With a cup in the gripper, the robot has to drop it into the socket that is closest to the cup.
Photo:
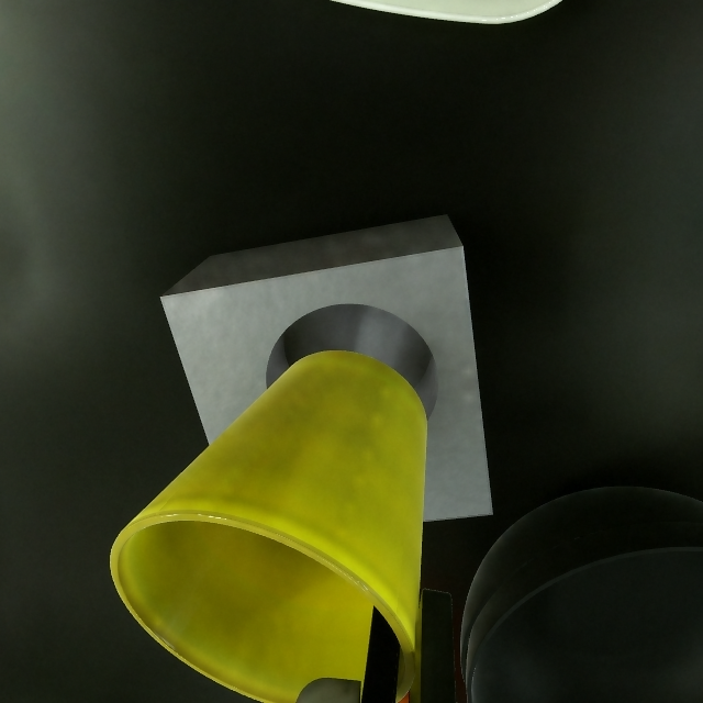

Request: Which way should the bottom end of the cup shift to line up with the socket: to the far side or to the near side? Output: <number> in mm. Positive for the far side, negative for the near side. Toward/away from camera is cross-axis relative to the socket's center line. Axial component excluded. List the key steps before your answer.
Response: Leading end at [351, 412], socket at [351, 385]
Gap along the axis ≈ 17.2 mm
Pushed straight in, it lands at [354, 390]
Its miss has a component of 4.3 px to the far side
Scale that way ≈ 2.31 px/mm
Offset = 4.3 / 2.31 = 1.9 mm
Answer: -1.9
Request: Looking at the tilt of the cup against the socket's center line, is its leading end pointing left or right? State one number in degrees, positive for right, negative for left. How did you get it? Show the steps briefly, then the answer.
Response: Leading end at [351, 412]
50 mm back along its center line: [302, 521]
If it were straight, that would be at [339, 503]
The difference has a component of 34.8 px left
At about 3.56 px/mm, that's 34.8 / 3.56 = 9.8 mm
Its tail end leans asin(9.8 / 50) = 11° that way, so its leading end points right
Answer: 11
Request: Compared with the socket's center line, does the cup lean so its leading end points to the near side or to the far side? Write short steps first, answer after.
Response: If it were straight, the cup would be seen about 30° from end-on
It's seen about 43° from end-on
Its tail end leans 43 - 30 = 13° to the far side, so its leading end points to the near side
Answer: Near side
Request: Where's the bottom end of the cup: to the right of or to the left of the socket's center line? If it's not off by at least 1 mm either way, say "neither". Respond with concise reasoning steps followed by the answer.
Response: Leading end at [351, 412], socket at [351, 385]
Gap along the axis ≈ 17.2 mm
Pushed straight in, it lands at [354, 390]
Its miss has a component of 3.7 px right
Scale that way ≈ 2.6 px/mm
Offset = 3.7 / 2.6 = 1.4 mm
Answer: Right
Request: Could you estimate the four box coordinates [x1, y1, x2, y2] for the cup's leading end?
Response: [280, 348, 427, 469]
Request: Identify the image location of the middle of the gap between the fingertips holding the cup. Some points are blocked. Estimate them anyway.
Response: [409, 612]
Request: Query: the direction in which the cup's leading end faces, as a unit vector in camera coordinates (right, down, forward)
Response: [0.28, -0.54, 0.79]
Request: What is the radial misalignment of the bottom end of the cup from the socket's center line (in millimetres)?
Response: 2.4 mm
